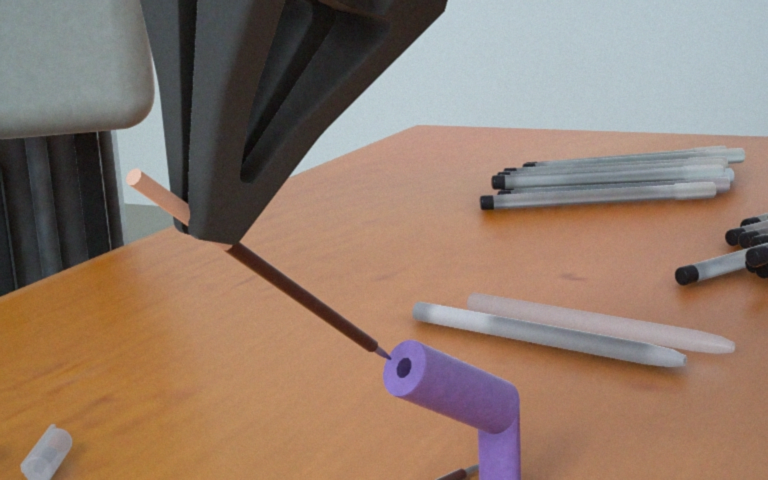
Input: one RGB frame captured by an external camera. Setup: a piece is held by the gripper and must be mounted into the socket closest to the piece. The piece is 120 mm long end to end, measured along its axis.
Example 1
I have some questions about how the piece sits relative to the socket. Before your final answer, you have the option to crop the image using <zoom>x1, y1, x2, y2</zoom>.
<zoom>290, 310, 420, 440</zoom>
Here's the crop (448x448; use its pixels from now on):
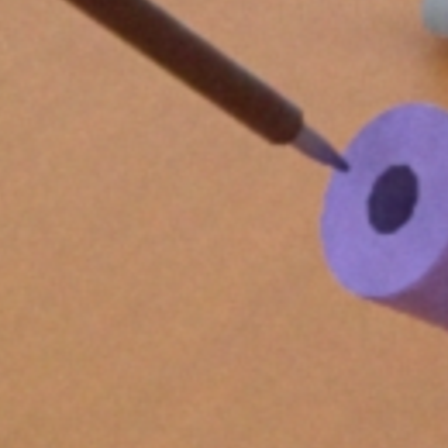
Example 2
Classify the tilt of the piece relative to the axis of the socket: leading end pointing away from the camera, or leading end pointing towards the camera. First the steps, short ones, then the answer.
Leading end at [349, 170]
30 mm back along its center line: [175, 48]
If it were straight, that would be at [84, 59]
The difference has a component of 65.3 px towards the camera
At about 7.74 px/mm, that's 65.3 / 7.74 = 8.4 mm
Its back end leans asin(8.4 / 30) = 16° that way, so its leading end points away from the camera
Answer: away
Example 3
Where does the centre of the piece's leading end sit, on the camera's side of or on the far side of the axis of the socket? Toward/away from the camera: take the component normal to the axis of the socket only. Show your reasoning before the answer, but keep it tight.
Leading end at [349, 170], socket at [392, 199]
Gap along the axis ≈ 4.0 mm
Pushed straight in, it lands at [381, 184]
Its miss has a component of 15.6 px away from the camera
Scale that way ≈ 7.88 px/mm
Offset = 15.6 / 7.88 = 2.0 mm
Answer: far side
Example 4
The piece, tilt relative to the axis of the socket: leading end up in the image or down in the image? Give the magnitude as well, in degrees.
7 degrees down
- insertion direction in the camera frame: [0.70, 0.35, 0.62]
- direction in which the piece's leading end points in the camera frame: [0.45, 0.40, 0.80]
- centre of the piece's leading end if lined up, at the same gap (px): [359, 185]
